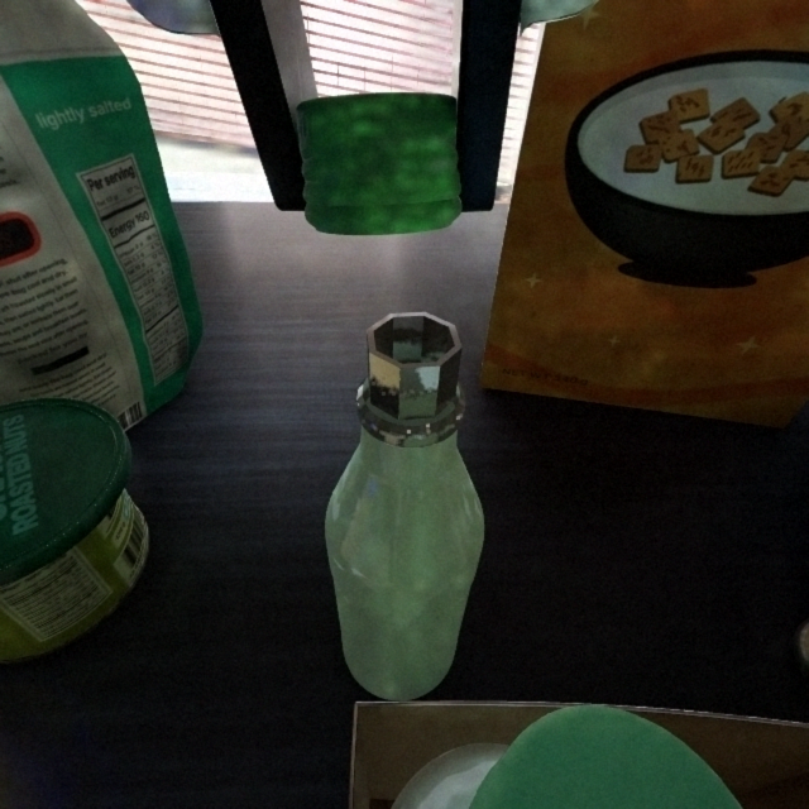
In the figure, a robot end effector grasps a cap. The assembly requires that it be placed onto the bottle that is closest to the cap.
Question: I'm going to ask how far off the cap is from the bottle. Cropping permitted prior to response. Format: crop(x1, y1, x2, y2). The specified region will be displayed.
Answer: crop(200, 10, 680, 490)
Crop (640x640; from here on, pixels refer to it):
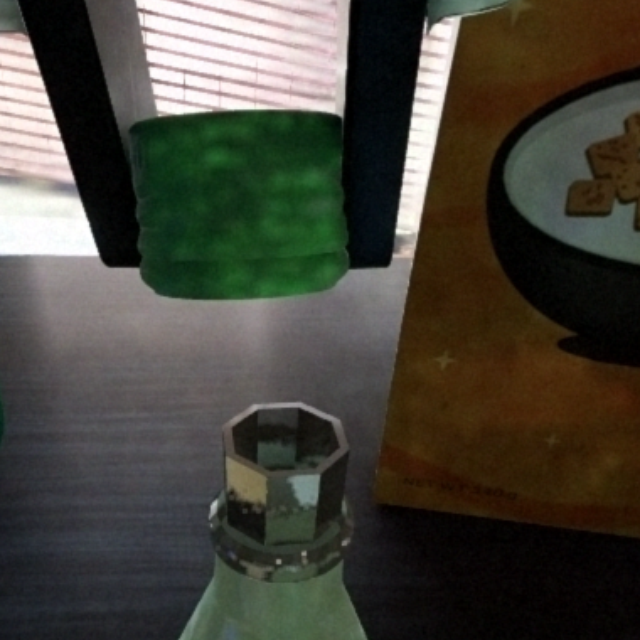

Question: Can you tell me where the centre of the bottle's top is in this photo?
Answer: (285, 437)

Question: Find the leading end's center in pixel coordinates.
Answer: (246, 287)

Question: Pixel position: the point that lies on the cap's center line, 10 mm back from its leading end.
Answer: (241, 199)

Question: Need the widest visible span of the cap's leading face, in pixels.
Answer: 202

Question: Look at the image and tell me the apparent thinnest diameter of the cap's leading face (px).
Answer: 26

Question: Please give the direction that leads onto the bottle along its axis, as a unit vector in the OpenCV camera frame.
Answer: [-0.03, 0.72, 0.69]

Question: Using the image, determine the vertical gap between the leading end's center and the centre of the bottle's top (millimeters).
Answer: 25.9

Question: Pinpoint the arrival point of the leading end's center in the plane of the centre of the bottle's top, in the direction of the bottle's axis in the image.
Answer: (246, 450)

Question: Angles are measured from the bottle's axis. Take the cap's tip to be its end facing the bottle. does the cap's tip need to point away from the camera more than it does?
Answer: yes

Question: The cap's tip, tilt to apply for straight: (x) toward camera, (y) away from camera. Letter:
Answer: y

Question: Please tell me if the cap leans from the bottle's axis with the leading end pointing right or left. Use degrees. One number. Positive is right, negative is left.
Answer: 3.8

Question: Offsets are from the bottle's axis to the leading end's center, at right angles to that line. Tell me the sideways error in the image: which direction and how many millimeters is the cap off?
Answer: Left, 6.0 mm

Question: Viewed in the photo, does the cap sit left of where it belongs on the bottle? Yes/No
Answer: Yes

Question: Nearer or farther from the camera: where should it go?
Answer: farther

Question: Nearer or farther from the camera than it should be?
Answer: nearer
